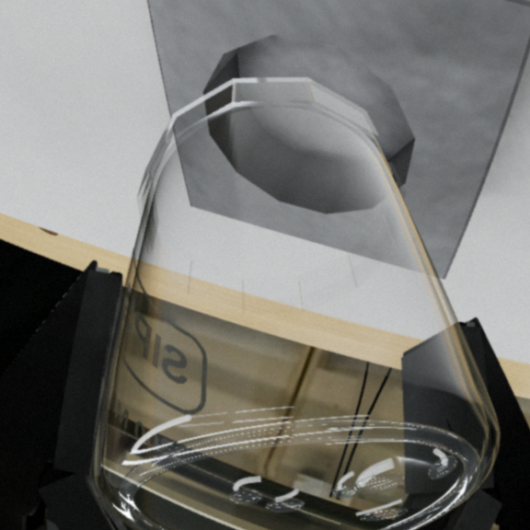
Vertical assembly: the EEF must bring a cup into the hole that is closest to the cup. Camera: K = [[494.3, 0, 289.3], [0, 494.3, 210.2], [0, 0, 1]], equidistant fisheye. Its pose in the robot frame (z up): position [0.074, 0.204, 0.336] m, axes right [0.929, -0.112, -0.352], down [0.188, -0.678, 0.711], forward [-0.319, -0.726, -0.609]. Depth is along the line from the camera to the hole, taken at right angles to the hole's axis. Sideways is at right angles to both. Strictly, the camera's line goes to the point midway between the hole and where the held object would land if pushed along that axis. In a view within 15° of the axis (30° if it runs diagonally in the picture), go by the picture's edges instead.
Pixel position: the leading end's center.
(270, 191)
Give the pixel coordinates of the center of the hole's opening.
(303, 135)
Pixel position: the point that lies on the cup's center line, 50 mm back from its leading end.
(281, 313)
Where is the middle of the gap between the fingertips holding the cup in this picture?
(288, 292)
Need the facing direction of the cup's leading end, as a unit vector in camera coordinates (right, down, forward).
[-0.08, -0.59, 0.81]
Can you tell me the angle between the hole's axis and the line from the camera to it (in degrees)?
44.1 degrees
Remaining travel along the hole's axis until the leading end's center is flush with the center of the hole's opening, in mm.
28.3 mm
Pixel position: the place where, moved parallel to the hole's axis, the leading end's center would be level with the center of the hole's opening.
(301, 135)
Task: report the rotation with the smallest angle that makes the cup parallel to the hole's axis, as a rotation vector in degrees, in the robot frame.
[11, -27, 0]
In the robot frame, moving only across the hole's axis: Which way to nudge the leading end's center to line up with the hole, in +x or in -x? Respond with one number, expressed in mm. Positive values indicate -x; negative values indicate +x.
-0.6
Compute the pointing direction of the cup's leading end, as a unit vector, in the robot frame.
[-0.44, -0.18, -0.88]
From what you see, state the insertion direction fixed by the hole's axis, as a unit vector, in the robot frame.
[0.00, 0.00, -1.00]
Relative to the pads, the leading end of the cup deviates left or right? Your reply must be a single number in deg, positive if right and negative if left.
0.0
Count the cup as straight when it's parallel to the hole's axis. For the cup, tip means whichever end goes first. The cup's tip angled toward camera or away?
away
